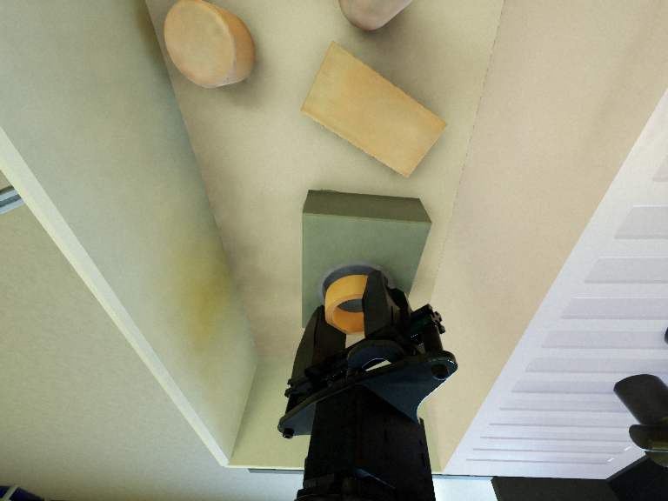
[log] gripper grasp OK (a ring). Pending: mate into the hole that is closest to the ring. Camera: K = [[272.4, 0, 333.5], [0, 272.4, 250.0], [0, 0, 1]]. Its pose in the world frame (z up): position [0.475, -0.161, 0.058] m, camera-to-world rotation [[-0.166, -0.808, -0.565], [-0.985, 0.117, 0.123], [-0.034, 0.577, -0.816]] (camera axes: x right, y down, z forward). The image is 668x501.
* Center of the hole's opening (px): (355, 291)
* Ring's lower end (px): (356, 297)
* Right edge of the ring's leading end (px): (387, 295)
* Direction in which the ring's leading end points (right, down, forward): [0.01, -0.63, 0.78]
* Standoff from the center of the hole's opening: 2.6 mm
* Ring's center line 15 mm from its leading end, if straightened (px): (357, 314)
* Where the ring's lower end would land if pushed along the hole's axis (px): (356, 294)

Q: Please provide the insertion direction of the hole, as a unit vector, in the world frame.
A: [0.00, 0.00, -1.00]

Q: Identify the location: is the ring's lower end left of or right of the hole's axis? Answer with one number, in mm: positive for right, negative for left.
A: +0.3

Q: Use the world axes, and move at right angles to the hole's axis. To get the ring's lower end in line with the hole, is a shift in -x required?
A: No

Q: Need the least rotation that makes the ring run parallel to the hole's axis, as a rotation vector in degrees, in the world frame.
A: [-1, 4, 0]

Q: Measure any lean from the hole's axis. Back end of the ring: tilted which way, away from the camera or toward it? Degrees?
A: Away from the camera, 4°

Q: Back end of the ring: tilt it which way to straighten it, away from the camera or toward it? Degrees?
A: Toward the camera, 4°

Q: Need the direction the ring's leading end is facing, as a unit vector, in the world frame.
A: [0.07, 0.02, -1.00]

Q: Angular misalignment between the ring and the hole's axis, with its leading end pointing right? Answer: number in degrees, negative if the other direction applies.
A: -1

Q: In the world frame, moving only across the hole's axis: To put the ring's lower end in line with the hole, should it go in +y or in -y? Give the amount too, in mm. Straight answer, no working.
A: +y, 0.1 mm
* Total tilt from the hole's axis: 4°
